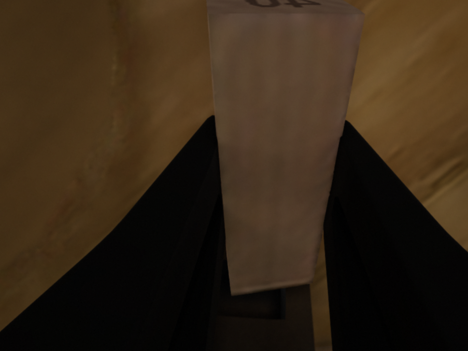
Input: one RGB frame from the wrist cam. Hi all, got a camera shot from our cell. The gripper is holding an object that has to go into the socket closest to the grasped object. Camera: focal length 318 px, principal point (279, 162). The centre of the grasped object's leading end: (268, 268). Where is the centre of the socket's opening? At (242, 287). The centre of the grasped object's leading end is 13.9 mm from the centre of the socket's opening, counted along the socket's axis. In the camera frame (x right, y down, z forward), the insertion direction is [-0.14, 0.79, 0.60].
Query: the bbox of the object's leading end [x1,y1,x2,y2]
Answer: [227, 243, 312, 297]
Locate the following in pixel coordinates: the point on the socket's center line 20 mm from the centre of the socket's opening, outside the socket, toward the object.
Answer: (248, 245)
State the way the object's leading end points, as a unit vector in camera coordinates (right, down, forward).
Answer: [-0.05, 0.79, 0.61]
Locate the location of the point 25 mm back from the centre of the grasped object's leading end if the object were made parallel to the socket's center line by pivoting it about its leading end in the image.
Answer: (281, 202)
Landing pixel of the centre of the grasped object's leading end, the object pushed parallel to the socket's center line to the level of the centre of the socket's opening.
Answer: (263, 295)
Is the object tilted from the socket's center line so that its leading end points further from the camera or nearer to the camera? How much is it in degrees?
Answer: 0°
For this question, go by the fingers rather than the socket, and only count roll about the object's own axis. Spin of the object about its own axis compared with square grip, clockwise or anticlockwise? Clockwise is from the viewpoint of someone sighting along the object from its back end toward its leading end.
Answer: Anticlockwise
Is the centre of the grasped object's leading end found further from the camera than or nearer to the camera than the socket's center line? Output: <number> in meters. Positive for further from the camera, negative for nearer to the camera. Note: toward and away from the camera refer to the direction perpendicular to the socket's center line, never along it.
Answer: -0.0016
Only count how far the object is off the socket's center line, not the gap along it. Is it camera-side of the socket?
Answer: Yes.
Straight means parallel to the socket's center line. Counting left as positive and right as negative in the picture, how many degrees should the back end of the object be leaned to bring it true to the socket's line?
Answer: -5°
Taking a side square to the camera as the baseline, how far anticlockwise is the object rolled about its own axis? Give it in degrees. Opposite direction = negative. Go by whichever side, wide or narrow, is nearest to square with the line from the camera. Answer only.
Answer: 12
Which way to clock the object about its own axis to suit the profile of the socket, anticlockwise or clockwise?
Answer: Clockwise
